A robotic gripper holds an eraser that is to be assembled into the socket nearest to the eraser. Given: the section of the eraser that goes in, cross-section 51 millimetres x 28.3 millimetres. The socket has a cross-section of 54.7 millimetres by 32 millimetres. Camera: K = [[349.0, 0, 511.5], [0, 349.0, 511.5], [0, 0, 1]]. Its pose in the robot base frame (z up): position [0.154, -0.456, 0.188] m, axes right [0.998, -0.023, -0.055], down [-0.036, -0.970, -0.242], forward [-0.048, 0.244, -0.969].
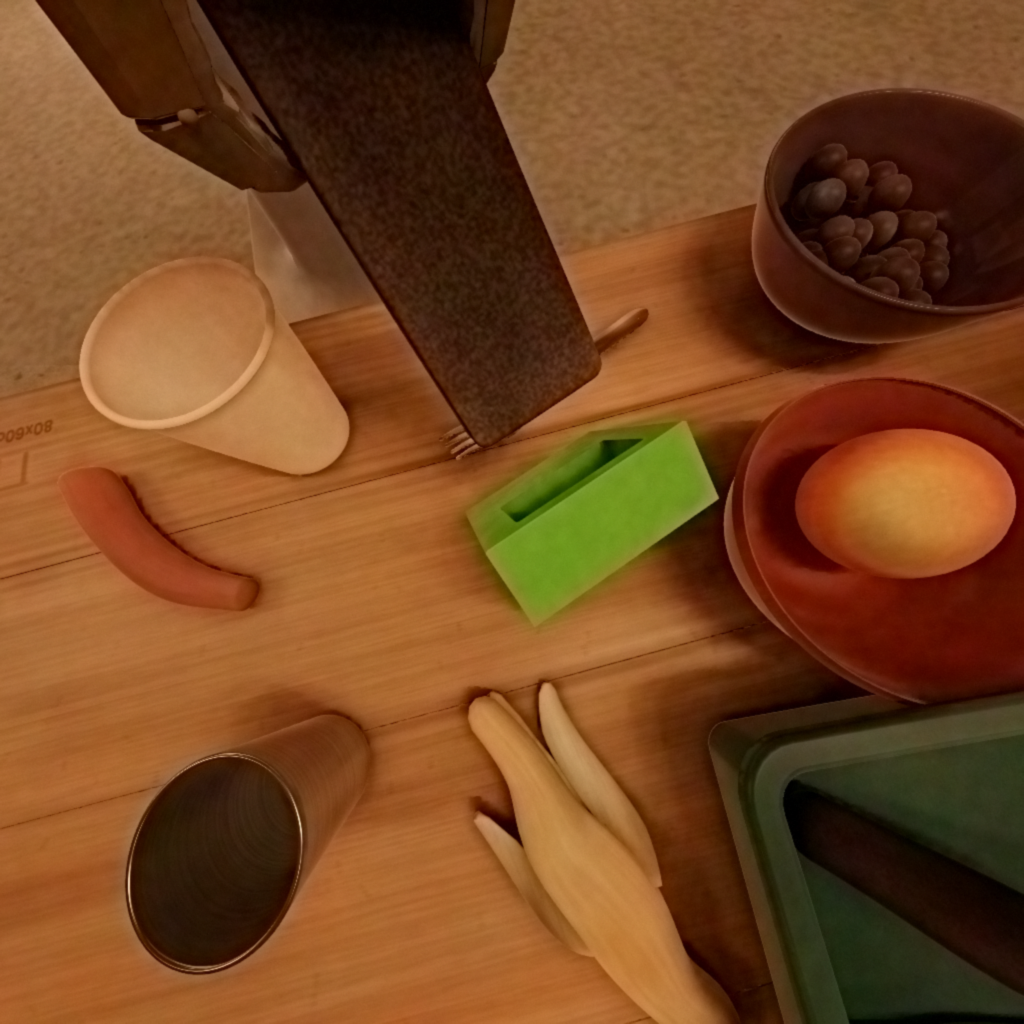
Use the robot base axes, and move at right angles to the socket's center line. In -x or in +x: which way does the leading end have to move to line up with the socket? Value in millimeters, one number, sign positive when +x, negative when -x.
-1

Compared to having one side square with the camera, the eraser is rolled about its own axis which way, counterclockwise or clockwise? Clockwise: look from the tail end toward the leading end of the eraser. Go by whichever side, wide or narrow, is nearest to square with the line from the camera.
counterclockwise

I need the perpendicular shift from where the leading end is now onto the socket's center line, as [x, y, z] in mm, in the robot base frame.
[-1.0, -1.3, 0.9]

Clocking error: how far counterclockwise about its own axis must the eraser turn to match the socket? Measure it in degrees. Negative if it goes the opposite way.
4

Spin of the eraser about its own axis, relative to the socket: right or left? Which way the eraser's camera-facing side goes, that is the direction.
left

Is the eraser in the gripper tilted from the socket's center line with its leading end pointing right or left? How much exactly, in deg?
left, 1 deg

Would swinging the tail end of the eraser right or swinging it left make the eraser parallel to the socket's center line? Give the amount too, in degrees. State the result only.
left, 1 deg

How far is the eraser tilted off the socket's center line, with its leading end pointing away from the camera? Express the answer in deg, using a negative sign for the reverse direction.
7

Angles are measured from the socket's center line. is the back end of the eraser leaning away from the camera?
no

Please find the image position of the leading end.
(533, 411)

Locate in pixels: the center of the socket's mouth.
(565, 476)

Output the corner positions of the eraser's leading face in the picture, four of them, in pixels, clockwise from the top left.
(474, 441), (572, 378), (603, 376), (485, 451)

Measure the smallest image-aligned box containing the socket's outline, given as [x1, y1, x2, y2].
[499, 438, 645, 523]

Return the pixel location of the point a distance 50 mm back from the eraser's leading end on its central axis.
(459, 272)

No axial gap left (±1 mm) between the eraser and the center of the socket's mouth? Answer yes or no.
no

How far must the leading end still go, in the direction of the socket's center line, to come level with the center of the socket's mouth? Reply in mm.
27 mm

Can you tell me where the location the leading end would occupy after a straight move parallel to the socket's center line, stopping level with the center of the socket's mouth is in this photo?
(567, 474)

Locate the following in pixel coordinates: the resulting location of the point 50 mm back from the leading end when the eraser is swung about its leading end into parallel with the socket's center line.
(459, 278)
